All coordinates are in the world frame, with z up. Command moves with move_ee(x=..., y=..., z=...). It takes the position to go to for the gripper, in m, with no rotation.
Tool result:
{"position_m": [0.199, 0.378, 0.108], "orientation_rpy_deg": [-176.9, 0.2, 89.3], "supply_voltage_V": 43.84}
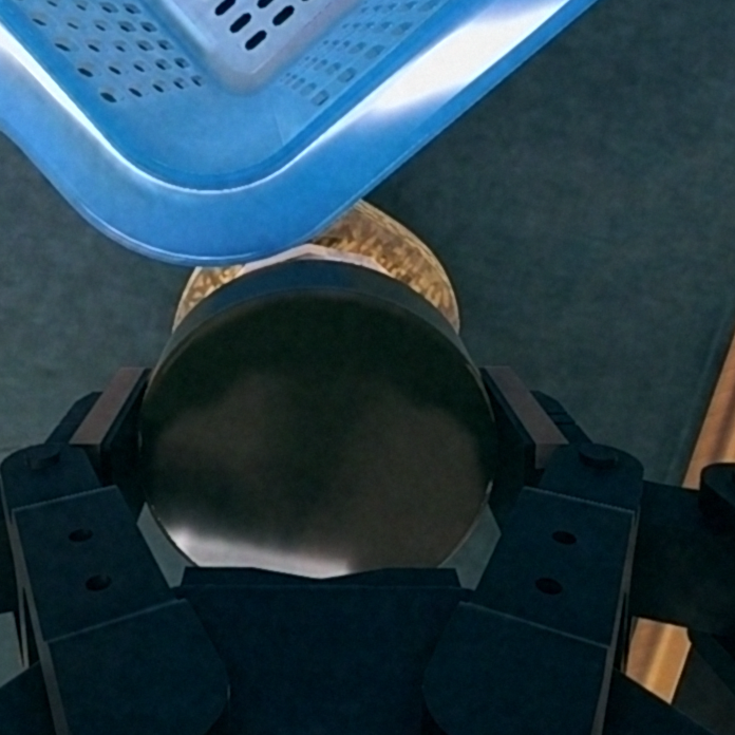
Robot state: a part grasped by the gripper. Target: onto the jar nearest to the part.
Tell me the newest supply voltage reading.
43.84 V
